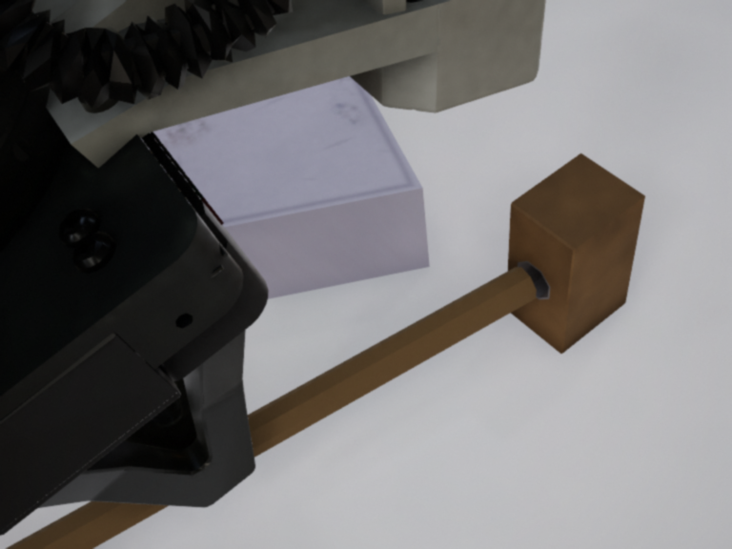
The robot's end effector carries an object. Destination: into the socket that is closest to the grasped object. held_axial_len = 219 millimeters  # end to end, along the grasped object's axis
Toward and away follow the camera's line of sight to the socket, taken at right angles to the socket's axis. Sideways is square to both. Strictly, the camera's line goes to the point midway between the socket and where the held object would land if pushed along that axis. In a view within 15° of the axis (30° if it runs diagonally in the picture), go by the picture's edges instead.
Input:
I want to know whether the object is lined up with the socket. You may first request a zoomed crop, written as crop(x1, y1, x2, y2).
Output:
crop(440, 210, 570, 340)
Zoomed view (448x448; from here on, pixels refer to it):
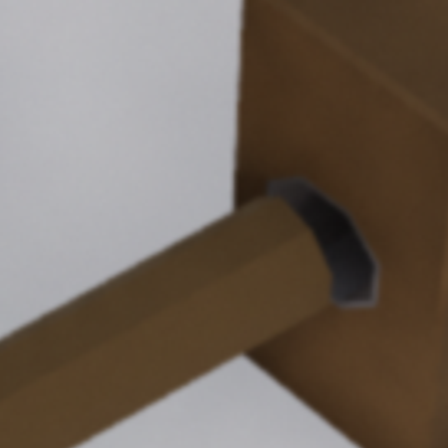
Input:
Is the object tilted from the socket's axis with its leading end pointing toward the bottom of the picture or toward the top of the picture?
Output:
down
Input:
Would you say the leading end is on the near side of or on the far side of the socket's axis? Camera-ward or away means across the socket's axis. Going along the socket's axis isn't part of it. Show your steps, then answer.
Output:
Leading end at (294, 250), socket at (321, 243)
Gap along the axis ≈ 2.9 mm
Pushed straight in, it lands at (323, 228)
Its miss has a component of 10.2 px to the near side
Scale that way ≈ 6.82 px/mm
Offset = 10.2 / 6.82 = 1.5 mm
Answer: near side
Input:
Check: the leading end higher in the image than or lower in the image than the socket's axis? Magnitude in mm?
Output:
higher, 0.7 mm
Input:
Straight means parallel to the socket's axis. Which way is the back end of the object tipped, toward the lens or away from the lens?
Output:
Away from the lens
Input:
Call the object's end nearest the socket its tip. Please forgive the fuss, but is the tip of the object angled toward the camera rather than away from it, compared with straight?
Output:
Yes
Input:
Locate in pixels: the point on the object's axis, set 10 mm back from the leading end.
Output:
(177, 315)
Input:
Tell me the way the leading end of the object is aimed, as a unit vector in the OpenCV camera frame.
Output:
[0.85, -0.45, 0.26]
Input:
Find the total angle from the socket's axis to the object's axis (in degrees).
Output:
9 degrees
